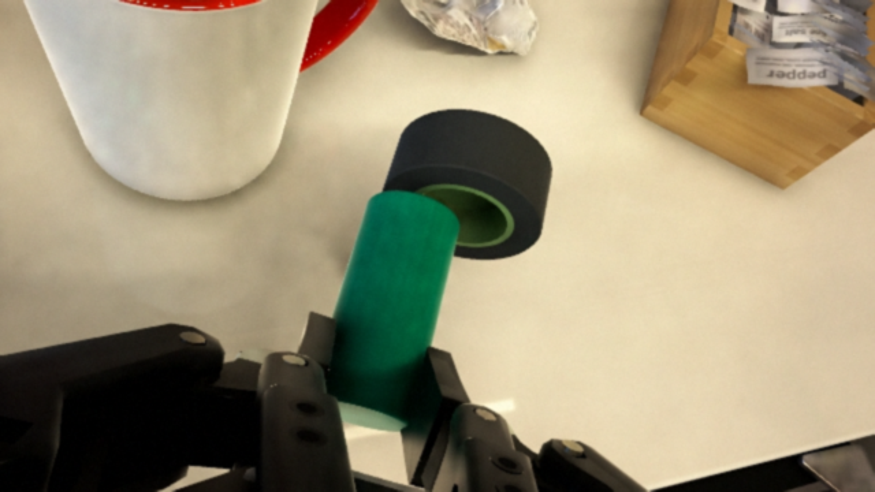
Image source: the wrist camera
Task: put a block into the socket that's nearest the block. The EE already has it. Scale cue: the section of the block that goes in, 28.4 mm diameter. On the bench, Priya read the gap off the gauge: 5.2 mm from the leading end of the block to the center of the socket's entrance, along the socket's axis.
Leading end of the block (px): (413, 215)
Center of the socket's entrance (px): (460, 217)
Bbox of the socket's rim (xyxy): [413, 188, 507, 243]
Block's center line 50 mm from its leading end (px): (368, 376)
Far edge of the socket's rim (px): (452, 240)
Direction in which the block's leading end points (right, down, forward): [0.22, -0.87, 0.44]
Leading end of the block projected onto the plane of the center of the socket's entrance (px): (418, 201)
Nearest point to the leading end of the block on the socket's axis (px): (456, 231)
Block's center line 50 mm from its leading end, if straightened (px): (366, 372)
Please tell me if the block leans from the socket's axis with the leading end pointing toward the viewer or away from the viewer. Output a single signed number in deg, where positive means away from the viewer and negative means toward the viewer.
-3.6
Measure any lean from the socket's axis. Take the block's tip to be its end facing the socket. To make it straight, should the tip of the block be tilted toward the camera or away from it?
The tip should be tilted 3.6° away from the camera.
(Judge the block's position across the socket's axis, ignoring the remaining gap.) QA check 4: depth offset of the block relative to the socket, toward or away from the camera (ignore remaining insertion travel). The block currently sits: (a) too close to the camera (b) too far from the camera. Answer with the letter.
a
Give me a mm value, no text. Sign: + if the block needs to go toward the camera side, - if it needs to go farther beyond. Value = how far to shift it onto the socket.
-2.5
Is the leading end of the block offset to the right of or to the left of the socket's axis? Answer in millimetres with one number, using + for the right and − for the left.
-13.6
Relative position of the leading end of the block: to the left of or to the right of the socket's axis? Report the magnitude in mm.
Left, 13.6 mm
